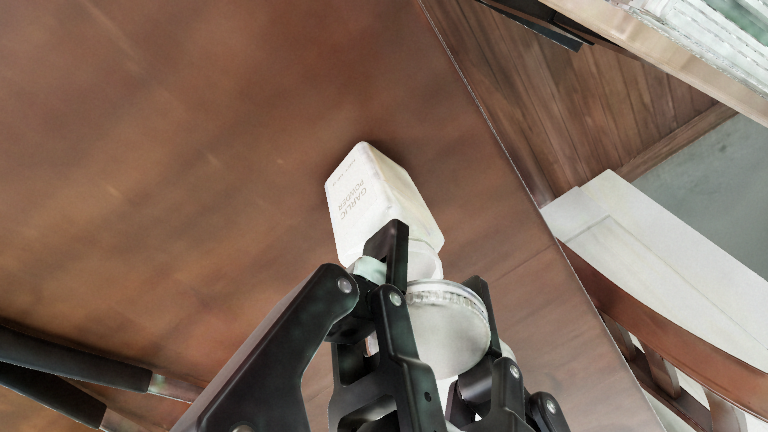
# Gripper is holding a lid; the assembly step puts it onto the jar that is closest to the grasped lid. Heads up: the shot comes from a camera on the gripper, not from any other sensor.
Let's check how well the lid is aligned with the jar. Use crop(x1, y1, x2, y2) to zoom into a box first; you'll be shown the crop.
crop(250, 110, 560, 420)
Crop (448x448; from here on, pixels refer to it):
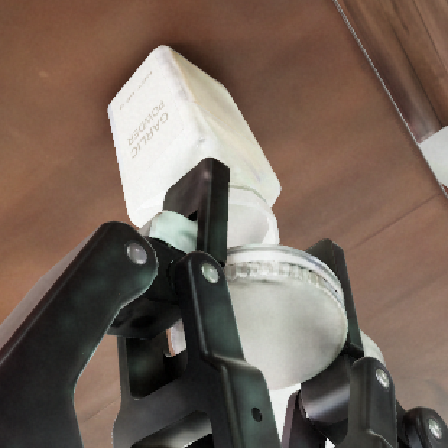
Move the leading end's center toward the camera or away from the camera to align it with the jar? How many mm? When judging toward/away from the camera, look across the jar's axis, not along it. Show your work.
Leading end at (255, 308), jar at (222, 247)
Gap along the axis ≈ 39.4 mm
Pushed straight on, it lands at (217, 210)
Its miss has a component of 36.4 px toward the camera
Scale that way ≈ 2.3 px/mm
Offset = 36.4 / 2.3 = 15.8 mm
=> Away, 15.8 mm
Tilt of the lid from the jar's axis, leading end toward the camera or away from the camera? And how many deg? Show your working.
Leading end at (255, 308)
10 mm back along its center line: (259, 339)
If it were straight, that would be at (267, 339)
The difference has a component of 2.4 px toward the camera
At about 2.52 px/mm, that's 2.4 / 2.52 = 1.0 mm
Its tail end leans asin(1.0 / 10) = 6° that way, so its leading end points away from the camera
=> Away, 6°
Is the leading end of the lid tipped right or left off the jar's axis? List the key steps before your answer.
Leading end at (255, 308)
10 mm back along its center line: (259, 339)
If it were straight, that would be at (267, 339)
The difference has a component of 7.7 px left
At about 4.16 px/mm, that's 7.7 / 4.16 = 1.9 mm
Its tail end leans asin(1.9 / 10) = 11° that way, so its leading end points right
=> Right
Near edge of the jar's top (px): (206, 205)
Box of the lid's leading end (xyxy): [168, 241, 342, 365]
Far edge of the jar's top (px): (237, 284)
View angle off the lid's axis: 47°
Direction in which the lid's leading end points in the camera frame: [-0.01, -0.54, 0.84]
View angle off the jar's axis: 46°
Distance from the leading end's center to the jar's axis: 16.0 mm
